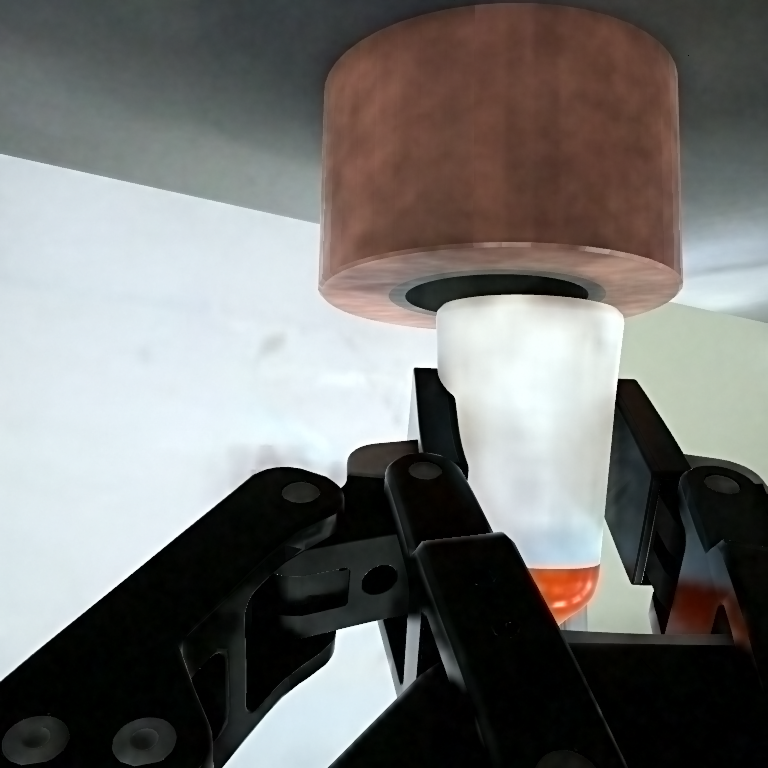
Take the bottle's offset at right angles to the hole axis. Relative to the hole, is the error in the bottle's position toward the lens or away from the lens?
Toward the lens
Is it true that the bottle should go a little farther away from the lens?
Yes
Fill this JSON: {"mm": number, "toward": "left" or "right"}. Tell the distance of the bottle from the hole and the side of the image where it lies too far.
{"mm": 6.3, "toward": "right"}
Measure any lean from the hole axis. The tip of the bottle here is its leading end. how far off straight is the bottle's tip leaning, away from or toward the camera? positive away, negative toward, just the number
-4°
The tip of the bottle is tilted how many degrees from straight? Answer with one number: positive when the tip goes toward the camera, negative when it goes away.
+4°
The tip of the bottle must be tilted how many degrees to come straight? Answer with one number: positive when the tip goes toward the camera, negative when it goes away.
-4°
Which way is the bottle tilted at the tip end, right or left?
Right
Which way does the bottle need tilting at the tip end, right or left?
Left
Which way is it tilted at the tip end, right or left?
right
